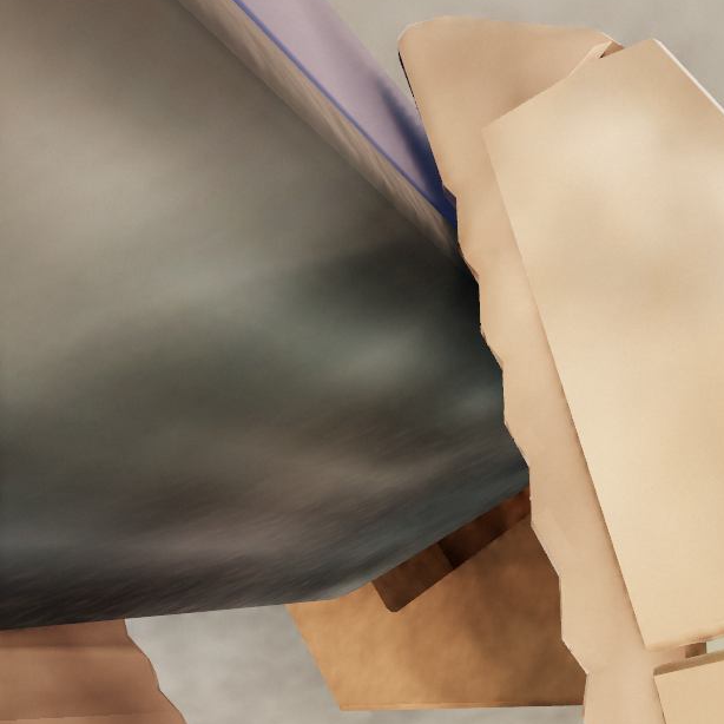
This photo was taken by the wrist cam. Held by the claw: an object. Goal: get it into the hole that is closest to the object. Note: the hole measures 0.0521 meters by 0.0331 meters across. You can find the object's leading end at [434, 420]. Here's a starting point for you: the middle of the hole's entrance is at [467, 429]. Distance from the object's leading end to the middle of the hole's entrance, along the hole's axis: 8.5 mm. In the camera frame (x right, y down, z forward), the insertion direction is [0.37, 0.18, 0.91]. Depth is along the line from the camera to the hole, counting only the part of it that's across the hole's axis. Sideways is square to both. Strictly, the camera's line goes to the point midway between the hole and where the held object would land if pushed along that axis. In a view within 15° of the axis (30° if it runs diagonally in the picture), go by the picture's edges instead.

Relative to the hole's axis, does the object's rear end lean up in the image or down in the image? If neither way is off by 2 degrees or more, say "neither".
neither
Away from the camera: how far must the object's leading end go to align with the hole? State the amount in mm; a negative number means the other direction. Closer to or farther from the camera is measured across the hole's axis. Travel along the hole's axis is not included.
-1.6
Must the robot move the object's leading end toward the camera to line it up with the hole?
yes
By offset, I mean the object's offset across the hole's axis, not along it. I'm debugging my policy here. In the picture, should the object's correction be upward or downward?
Upward
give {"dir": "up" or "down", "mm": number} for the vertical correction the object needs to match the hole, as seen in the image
{"dir": "up", "mm": 0.8}
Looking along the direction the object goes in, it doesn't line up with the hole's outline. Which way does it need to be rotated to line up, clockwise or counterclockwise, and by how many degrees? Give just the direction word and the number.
counterclockwise 6
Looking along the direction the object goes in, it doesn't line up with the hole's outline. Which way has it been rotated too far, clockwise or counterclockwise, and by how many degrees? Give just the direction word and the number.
clockwise 6
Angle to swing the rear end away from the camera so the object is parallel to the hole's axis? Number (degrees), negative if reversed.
3
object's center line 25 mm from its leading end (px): [360, 391]
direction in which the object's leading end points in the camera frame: [0.34, 0.14, 0.93]
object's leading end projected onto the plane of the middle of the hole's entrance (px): [456, 430]
